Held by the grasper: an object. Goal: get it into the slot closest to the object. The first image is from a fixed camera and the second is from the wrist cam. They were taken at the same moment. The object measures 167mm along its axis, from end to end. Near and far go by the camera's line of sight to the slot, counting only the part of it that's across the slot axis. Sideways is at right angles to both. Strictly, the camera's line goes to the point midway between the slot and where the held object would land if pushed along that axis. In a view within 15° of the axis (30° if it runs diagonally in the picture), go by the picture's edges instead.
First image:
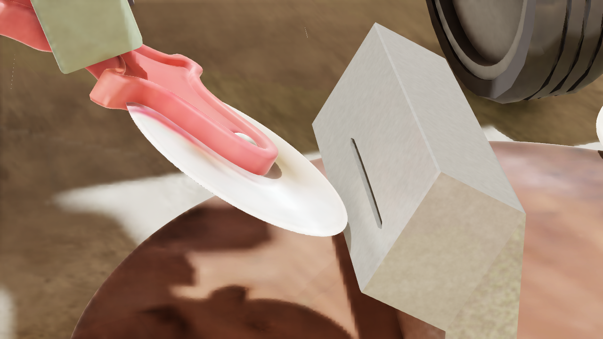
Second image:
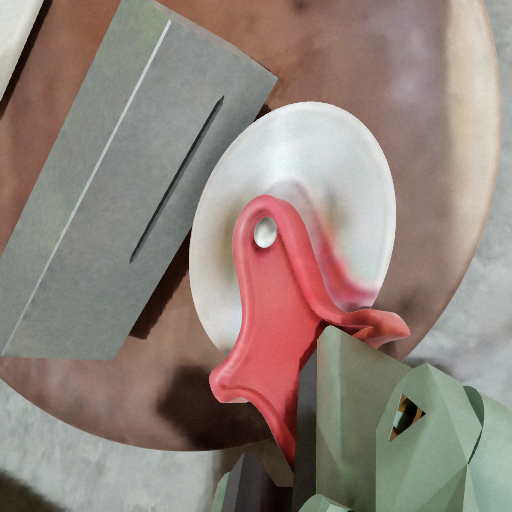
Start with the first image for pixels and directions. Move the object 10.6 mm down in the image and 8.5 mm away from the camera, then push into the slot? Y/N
No. That move goes the wrong way. Tilt the object's tail end 3° down in the image, pivoting on its leading end. Move the object 10.6 mm up in the image and 8.5 mm away from the camera. Then push it straight in.
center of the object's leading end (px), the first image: (346, 212)
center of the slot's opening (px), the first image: (365, 180)
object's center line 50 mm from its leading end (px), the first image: (192, 129)
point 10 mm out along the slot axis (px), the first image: (335, 166)
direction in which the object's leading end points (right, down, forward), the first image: [0.84, 0.46, 0.28]
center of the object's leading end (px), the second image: (216, 164)
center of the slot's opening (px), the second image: (173, 184)
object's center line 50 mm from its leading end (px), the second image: (304, 270)
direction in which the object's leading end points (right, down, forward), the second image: [-0.47, -0.61, 0.64]
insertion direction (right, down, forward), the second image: [-0.51, -0.59, 0.63]
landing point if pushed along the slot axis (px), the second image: (210, 157)
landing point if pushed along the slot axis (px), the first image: (358, 218)
